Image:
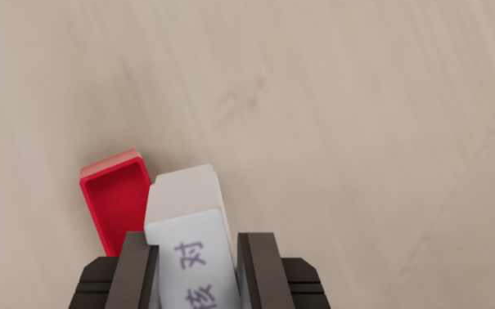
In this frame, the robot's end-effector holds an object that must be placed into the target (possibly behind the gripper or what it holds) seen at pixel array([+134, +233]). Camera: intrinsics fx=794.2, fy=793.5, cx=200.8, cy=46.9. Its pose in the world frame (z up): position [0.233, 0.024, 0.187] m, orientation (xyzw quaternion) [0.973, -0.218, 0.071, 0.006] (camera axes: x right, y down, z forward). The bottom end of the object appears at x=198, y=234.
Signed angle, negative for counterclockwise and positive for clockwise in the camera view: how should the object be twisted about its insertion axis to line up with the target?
-7.8°
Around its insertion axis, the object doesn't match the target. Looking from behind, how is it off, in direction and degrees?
Clockwise by 7.8°
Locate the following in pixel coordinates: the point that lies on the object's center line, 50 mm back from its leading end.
x=200, y=287
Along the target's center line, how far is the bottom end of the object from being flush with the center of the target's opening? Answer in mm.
Can't tell exactly when looking along the axis: probably 0 to 7 mm. A look from the side would help.
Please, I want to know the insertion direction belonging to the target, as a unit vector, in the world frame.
[0.00, 0.00, -1.00]
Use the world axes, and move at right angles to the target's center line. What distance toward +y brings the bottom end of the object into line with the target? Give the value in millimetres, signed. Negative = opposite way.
6.8
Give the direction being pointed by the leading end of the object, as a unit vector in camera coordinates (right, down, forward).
[-0.01, 0.03, 1.00]
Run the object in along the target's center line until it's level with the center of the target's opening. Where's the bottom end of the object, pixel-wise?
x=196, y=231
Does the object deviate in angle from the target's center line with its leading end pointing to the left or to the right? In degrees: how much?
right, 7.2°
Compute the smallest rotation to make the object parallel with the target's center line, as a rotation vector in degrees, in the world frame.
[3, 6, 0]
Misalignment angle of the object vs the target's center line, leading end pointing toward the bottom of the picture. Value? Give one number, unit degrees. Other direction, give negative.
0.3
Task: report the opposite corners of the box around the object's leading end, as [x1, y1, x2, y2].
[155, 162, 240, 305]
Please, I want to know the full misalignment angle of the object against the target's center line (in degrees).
7.2°
